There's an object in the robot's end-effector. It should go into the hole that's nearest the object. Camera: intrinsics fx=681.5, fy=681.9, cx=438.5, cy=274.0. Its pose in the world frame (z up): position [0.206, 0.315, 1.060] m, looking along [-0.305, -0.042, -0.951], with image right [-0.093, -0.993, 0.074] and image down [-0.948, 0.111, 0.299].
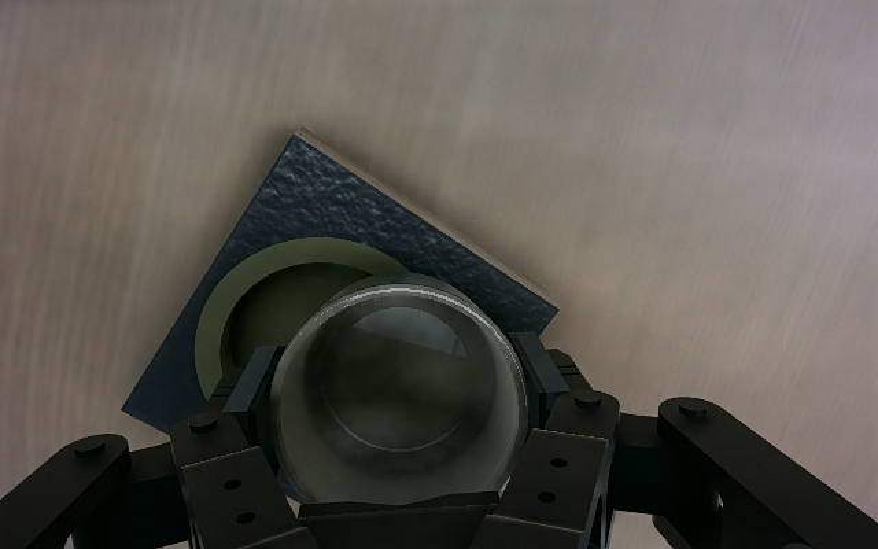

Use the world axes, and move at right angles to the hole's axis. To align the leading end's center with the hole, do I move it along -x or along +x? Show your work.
Move right ≈ -21.5 mm, along [-0.20, -0.98, 0.00]
Move to the far side ≈ 3.1 mm, along [-0.98, 0.20, 0.00]
x: -21.5 × -0.2 + 3.1 × -0.98 = 1.3 mm
Answer: +x
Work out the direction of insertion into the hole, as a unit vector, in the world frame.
[0.00, 0.00, -1.00]
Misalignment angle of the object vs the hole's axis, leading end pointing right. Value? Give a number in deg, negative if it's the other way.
2
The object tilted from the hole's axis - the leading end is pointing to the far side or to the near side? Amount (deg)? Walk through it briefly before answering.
Leading end at [400, 372]
30 mm back along its center line: [400, 403]
If it were straight, that would be at [402, 429]
The difference has a component of 24.8 px to the near side
At about 3.9 px/mm, that's 24.8 / 3.9 = 6.4 mm
Its tail end leans asin(6.4 / 30) = 12° that way, so its leading end points to the far side
Answer: 12 degrees to the far side
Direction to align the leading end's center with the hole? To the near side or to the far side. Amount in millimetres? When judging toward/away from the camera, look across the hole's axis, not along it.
3.1 mm to the far side
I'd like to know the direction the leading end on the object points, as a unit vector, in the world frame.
[-0.22, 0.00, -0.98]
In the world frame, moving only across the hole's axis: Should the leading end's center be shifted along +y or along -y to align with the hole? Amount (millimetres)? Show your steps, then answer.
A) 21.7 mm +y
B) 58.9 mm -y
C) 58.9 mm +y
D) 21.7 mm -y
Move right ≈ -21.5 mm, along [-0.20, -0.98, 0.00]
Move to the far side ≈ 3.1 mm, along [-0.98, 0.20, 0.00]
y: -21.5 × -0.98 + 3.1 × 0.2 = 21.7 mm
Answer: A
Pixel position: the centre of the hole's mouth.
[323, 359]
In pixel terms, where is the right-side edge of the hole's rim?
[424, 366]
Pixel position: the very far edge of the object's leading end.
[390, 470]
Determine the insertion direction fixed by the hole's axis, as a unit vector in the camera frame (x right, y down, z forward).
[-0.07, -0.30, 0.95]
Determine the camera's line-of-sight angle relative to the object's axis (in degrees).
13
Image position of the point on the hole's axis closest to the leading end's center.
[319, 377]
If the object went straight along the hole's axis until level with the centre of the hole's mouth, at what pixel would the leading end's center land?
[399, 354]
